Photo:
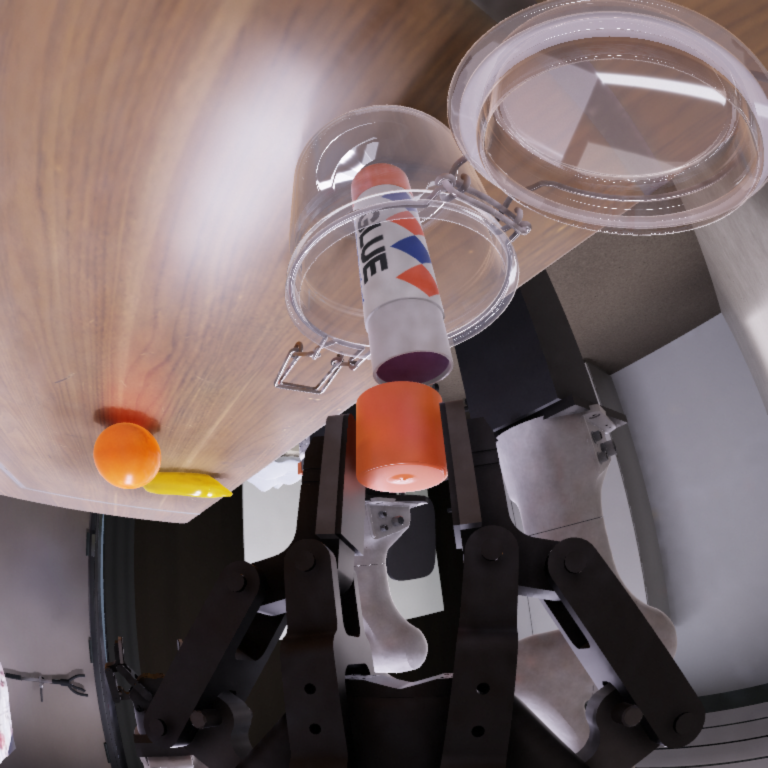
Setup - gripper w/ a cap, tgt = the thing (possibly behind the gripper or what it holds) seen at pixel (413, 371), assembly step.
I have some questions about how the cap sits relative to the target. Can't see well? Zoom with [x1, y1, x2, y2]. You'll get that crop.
[320, 320, 520, 520]
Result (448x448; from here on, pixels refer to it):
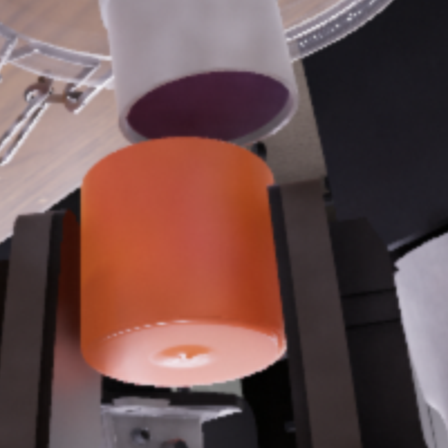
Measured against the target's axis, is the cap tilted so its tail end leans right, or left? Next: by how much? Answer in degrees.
Left, 4.1°
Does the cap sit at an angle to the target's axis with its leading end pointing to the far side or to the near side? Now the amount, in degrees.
Far side, 7.2°
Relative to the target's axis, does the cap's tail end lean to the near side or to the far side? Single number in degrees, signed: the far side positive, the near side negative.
-7.2
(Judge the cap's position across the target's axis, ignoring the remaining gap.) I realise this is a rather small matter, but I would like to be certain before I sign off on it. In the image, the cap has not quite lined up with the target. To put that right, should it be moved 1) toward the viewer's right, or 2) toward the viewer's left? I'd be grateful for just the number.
1
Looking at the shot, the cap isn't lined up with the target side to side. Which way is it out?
Left
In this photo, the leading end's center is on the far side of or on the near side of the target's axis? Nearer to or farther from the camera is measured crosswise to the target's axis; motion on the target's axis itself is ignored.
Far side
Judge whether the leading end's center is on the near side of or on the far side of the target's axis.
Far side
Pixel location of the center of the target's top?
(209, 116)
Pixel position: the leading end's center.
(177, 190)
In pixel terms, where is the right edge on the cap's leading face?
(273, 181)
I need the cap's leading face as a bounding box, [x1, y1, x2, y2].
[80, 136, 273, 234]
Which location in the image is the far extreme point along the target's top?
(213, 155)
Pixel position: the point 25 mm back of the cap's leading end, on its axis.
(185, 358)
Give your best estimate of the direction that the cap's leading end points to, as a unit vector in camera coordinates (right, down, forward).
[-0.03, -0.83, 0.55]
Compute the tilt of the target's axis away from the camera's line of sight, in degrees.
62.2°
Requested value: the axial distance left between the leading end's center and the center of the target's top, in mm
7.1 mm
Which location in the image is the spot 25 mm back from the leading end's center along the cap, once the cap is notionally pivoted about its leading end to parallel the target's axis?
(201, 363)
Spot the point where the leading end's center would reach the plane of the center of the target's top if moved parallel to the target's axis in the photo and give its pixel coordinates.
(170, 145)
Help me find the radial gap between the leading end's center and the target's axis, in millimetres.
9.3 mm
